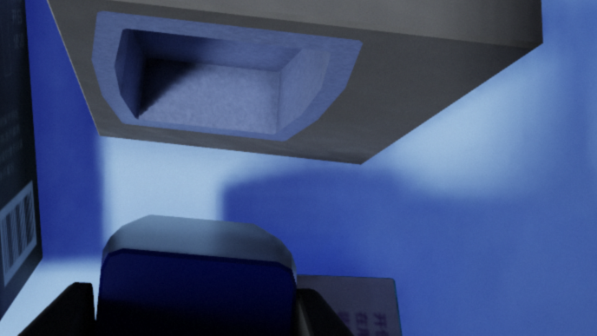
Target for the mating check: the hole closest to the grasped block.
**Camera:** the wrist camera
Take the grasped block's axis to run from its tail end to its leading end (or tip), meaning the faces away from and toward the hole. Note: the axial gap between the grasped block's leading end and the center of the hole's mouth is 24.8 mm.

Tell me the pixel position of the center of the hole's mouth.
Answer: (214, 92)
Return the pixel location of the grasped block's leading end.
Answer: (201, 233)
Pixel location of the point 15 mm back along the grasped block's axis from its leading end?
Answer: (193, 322)
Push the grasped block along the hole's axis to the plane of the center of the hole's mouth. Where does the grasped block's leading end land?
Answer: (215, 95)
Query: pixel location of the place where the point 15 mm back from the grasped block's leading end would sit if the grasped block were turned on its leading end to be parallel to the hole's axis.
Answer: (192, 324)
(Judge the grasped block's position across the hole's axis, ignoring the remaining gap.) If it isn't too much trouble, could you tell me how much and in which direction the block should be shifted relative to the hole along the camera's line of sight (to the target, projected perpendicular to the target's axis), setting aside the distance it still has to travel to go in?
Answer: 2.0 mm toward the camera
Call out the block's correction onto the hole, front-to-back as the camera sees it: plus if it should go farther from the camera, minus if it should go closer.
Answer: -2.0 mm
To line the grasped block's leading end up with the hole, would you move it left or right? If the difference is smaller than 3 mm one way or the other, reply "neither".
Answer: neither
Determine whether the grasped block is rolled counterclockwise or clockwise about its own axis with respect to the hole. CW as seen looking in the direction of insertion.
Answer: Counterclockwise
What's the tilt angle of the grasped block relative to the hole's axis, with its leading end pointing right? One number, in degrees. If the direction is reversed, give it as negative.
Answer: -1
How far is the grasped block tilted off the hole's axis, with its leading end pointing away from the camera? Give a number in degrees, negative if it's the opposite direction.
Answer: -12
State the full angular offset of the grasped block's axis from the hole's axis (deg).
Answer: 12°
